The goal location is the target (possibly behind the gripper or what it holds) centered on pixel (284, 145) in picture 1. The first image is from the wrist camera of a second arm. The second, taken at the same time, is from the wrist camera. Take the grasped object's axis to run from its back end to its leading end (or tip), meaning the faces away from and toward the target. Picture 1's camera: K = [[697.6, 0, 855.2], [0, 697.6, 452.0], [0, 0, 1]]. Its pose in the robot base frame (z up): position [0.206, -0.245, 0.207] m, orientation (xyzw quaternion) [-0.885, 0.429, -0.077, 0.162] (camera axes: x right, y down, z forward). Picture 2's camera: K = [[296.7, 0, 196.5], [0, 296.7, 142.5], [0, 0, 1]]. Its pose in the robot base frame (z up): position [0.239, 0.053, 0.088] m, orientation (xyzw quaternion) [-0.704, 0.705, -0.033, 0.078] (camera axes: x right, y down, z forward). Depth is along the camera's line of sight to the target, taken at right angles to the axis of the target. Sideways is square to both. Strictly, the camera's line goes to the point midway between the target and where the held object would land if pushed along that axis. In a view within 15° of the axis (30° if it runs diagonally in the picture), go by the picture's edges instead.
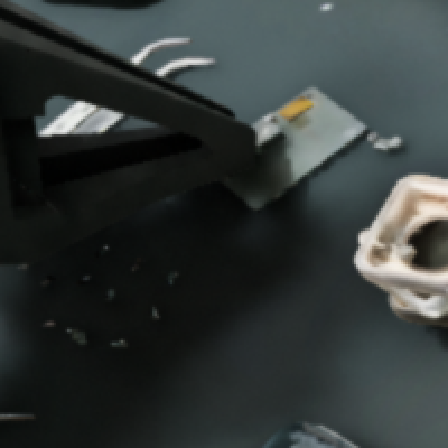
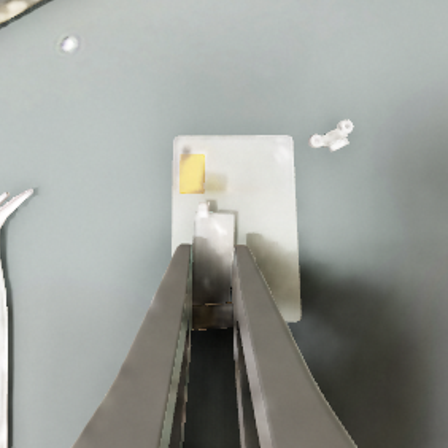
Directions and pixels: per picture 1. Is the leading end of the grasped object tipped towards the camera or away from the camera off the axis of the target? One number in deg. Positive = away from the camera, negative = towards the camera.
+1.4
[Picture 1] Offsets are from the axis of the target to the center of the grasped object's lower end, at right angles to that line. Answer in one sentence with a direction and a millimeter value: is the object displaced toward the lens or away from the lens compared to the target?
It is displaced 5.3 mm away from the lens.
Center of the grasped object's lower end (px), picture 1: [246, 151]
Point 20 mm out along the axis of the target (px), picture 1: [240, 101]
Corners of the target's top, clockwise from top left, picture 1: [199, 164], [311, 84], [368, 127], [255, 211]
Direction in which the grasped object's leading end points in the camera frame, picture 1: [-0.02, 0.34, 0.94]
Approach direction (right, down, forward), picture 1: [0.00, 0.35, 0.94]
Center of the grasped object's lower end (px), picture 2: [212, 266]
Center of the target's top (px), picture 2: [233, 223]
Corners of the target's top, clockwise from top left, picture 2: [172, 135], [293, 134], [302, 323], [169, 318]
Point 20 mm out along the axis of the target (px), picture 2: [239, 234]
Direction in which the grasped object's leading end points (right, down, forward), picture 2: [0.04, 0.16, 0.99]
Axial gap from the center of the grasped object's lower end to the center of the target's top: 2.0 mm
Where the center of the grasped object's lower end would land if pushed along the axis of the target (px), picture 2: [212, 264]
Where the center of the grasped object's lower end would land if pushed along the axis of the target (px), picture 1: [250, 156]
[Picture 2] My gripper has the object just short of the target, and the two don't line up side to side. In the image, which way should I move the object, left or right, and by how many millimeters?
Right, 6.0 mm
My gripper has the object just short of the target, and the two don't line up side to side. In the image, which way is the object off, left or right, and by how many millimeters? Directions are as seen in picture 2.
Left, 6.0 mm
